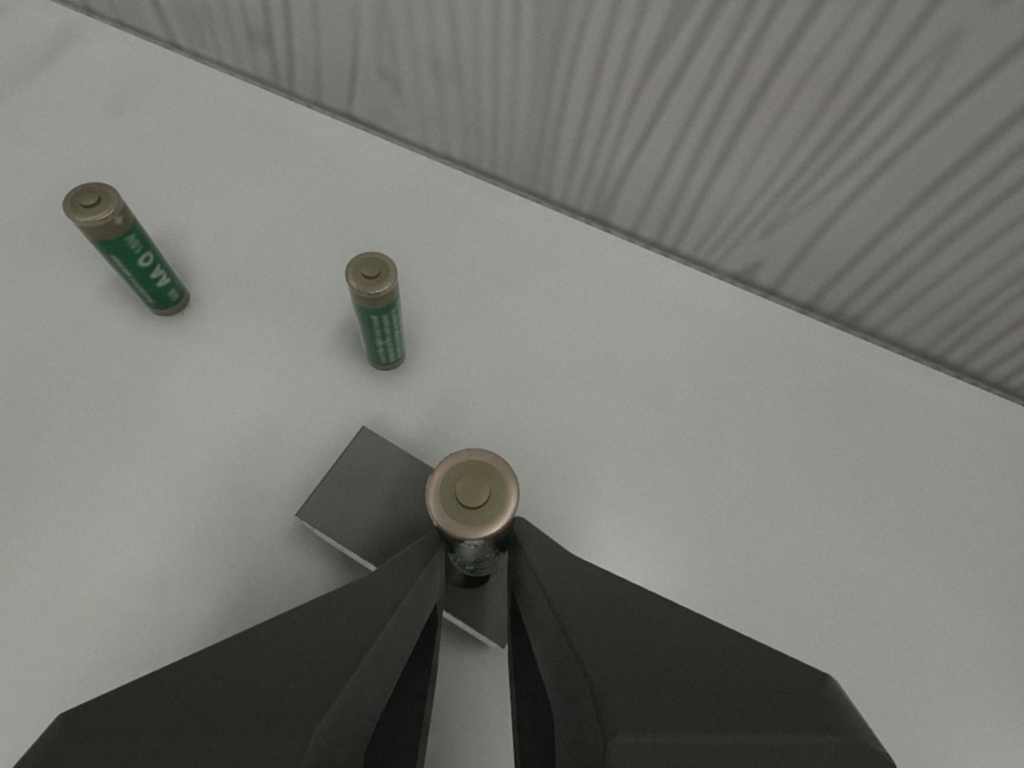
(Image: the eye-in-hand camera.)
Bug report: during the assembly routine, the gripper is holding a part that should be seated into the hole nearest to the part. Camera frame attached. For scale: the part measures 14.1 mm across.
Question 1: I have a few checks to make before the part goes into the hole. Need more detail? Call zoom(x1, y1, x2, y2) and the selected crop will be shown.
zoom(360, 460, 520, 620)
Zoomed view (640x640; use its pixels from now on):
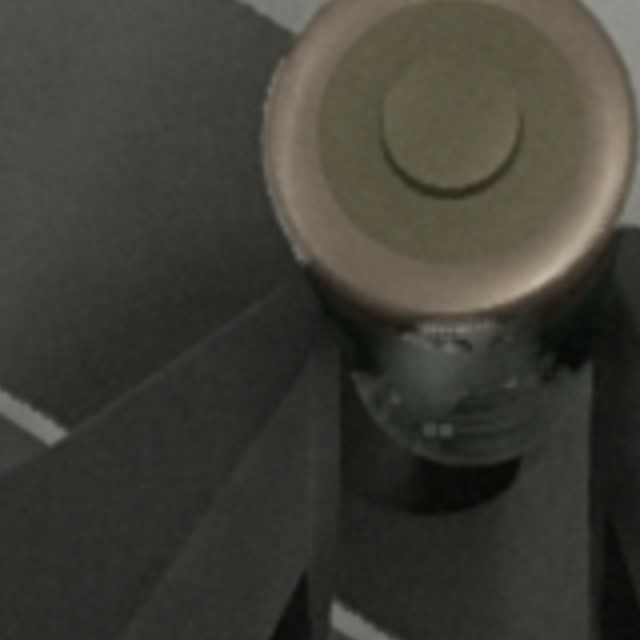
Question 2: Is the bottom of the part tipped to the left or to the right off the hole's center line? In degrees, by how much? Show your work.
Bottom at [473, 337]
50 mm back along its center line: [450, 121]
If it were straight, that would be at [561, 131]
The difference has a component of 110.4 px to the left
At about 27.12 px/mm, that's 110.4 / 27.12 = 4.1 mm
Its top leans asin(4.1 / 50) = 5° that way, so its bottom points to the right
So: 5 degrees right
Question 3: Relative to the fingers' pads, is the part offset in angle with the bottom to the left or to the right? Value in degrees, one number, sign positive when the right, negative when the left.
0
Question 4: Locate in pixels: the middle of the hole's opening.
[431, 368]
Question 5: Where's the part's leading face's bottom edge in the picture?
[469, 467]
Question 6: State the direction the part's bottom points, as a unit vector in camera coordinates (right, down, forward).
[-0.04, 0.42, 0.91]
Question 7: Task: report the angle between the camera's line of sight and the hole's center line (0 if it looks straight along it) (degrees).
8
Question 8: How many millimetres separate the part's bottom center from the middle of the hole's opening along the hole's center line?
Hard to tell from nearly end-on: probably 8 to 24 mm. A look from the side would help.
